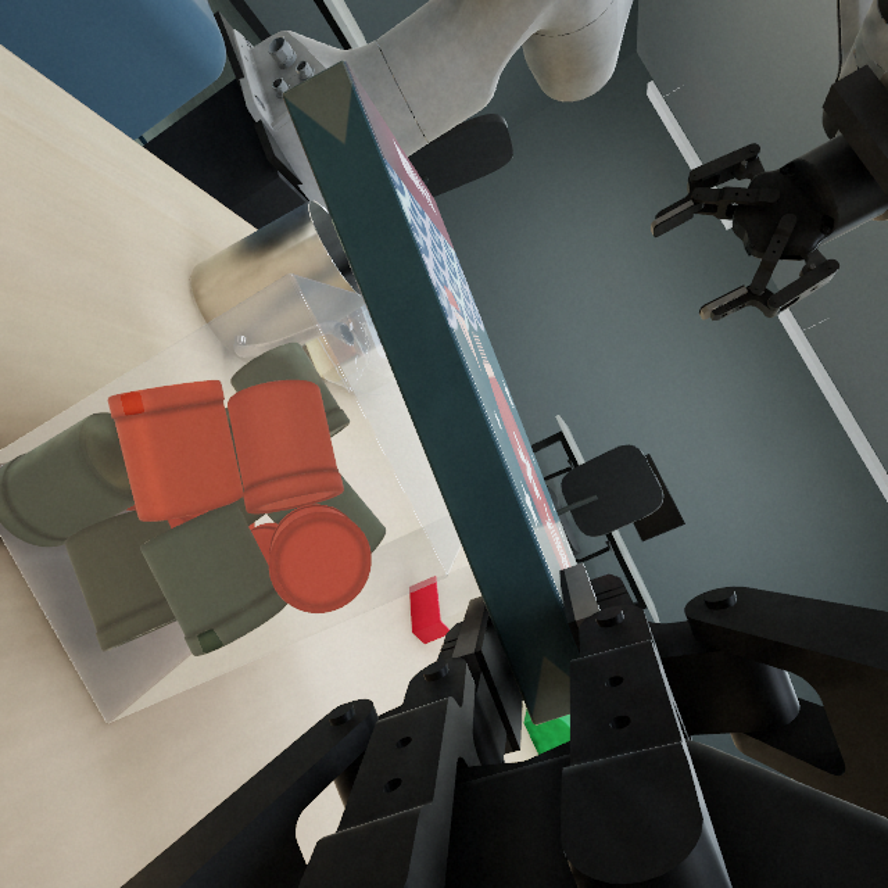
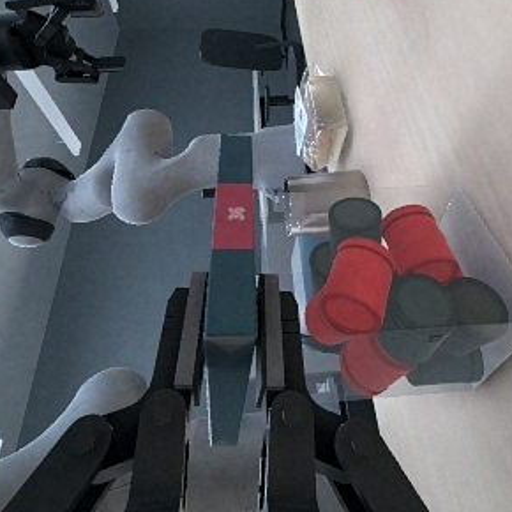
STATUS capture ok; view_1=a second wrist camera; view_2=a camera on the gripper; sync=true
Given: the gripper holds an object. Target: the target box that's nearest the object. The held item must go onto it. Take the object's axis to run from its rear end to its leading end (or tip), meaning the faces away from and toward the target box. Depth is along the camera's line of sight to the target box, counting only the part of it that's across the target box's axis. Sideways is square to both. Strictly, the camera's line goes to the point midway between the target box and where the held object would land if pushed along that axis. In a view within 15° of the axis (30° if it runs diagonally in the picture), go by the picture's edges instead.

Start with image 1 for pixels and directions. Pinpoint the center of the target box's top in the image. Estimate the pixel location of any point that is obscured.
(409, 410)
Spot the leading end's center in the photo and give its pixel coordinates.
(447, 408)
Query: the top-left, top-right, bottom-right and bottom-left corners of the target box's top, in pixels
(288, 269), (384, 299), (485, 498), (449, 579)
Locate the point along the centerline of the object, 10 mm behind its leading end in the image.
(478, 395)
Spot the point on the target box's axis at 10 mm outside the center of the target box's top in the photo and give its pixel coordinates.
(438, 396)
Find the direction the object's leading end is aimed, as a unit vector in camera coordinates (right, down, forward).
[-0.91, 0.35, 0.20]
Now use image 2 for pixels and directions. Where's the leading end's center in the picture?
(244, 300)
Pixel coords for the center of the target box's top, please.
(265, 298)
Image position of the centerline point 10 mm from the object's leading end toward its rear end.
(225, 300)
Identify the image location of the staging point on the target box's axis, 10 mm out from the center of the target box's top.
(247, 299)
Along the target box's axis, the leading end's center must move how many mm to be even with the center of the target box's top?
11 mm
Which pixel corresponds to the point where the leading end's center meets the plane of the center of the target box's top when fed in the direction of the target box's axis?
(265, 299)
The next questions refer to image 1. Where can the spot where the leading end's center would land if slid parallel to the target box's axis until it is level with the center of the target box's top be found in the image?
(414, 424)
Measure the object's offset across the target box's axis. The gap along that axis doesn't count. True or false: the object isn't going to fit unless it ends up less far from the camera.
False
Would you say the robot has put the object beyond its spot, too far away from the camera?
No
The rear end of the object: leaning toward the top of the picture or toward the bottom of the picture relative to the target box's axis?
down
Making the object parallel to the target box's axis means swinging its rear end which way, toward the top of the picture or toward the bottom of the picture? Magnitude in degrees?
up, 5°
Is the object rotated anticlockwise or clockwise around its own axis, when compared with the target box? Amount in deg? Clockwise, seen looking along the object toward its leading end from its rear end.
clockwise, 2°
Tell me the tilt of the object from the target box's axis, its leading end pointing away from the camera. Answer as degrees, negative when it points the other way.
-1
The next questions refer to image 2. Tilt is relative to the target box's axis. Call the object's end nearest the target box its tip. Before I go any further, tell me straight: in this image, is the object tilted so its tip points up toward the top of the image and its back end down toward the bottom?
No
